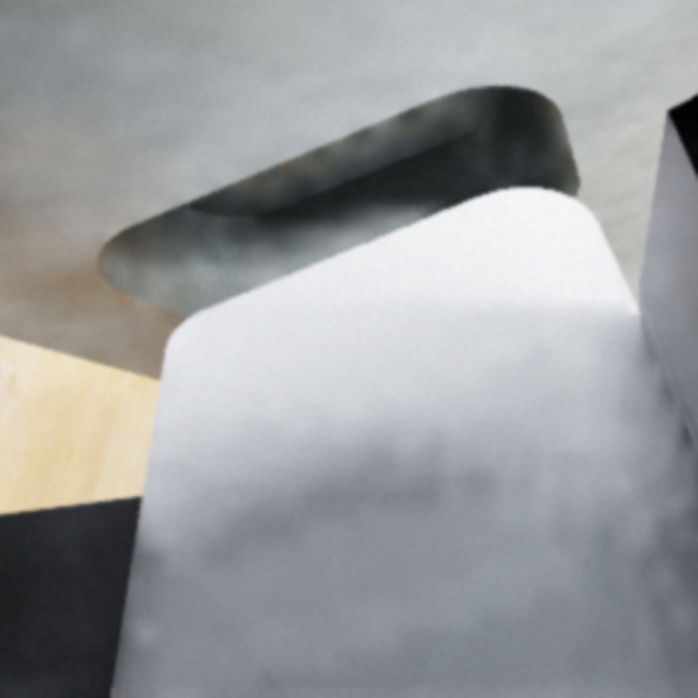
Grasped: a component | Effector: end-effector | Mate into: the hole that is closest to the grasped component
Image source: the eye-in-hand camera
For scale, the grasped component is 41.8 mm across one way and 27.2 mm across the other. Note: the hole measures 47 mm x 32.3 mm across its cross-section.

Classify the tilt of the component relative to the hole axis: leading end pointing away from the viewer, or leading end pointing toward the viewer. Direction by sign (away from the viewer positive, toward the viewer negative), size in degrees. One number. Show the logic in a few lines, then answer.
If it were straight, the component would be seen about 72° from end-on
It's seen about 52° from end-on
Its back end leans 72 - 52 = 20° toward the viewer, so its leading end points away from the viewer
Answer: 20

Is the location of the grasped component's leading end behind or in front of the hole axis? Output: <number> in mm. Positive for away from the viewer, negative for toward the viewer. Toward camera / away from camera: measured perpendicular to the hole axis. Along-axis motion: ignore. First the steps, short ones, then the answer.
Leading end at (400, 341), hole at (352, 233)
Gap along the axis ≈ 12.4 mm
Pushed straight in, it lands at (373, 228)
Its miss has a component of 0.1 px toward the viewer
Scale that way ≈ 4.4 px/mm
Offset = 0.1 / 4.4 = 0.0 mm
Answer: 0.0

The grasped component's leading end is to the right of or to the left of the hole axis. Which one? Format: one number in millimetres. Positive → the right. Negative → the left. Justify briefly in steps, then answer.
Leading end at (400, 341), hole at (352, 233)
Gap along the axis ≈ 12.4 mm
Pushed straight in, it lands at (373, 228)
Its miss has a component of 21.8 px to the right
Scale that way ≈ 9.69 px/mm
Offset = 21.8 / 9.69 = 2.2 mm
Answer: 2.2

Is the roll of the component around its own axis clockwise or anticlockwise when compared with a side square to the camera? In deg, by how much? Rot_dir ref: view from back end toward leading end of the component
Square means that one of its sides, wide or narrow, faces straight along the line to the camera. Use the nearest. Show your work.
Across its leading end, its midline runs from (215, 410) to (612, 262)
Square to the camera, that would run from (182, 372) to (616, 310)
So it's rolled about 20° anticlockwise
Answer: Anticlockwise, 20 deg
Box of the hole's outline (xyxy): [96, 85, 579, 327]
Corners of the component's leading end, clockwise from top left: (126, 340), (573, 155), (642, 342), (284, 466)
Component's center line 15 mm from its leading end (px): (421, 490)
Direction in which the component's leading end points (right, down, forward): [-0.10, -0.68, 0.73]
